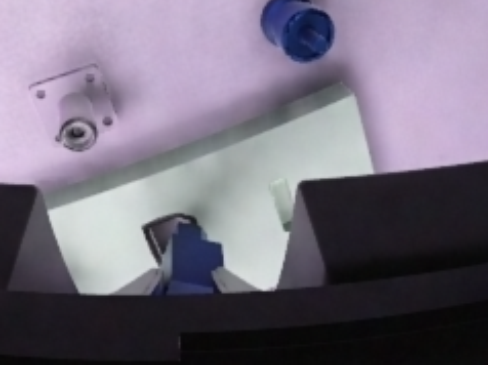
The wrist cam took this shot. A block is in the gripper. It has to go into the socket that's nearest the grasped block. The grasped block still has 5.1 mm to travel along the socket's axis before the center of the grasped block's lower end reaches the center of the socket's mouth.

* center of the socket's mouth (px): (179, 249)
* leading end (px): (184, 250)
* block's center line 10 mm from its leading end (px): (185, 274)
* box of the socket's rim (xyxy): [150, 217, 206, 281]
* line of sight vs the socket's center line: 37°
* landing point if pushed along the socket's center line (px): (180, 239)
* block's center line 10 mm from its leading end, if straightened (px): (193, 273)

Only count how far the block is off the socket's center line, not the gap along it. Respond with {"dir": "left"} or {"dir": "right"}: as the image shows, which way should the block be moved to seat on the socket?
{"dir": "left"}

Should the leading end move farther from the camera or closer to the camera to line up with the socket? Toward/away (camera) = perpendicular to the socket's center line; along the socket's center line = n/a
farther

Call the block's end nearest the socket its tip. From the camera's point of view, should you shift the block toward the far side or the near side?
The far side

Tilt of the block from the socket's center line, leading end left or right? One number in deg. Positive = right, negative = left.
11

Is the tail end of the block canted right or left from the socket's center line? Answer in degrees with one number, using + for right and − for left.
-11

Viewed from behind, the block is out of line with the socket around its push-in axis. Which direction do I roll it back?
Counterclockwise

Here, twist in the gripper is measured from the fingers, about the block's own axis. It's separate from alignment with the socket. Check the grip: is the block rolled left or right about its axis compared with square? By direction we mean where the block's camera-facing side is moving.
right
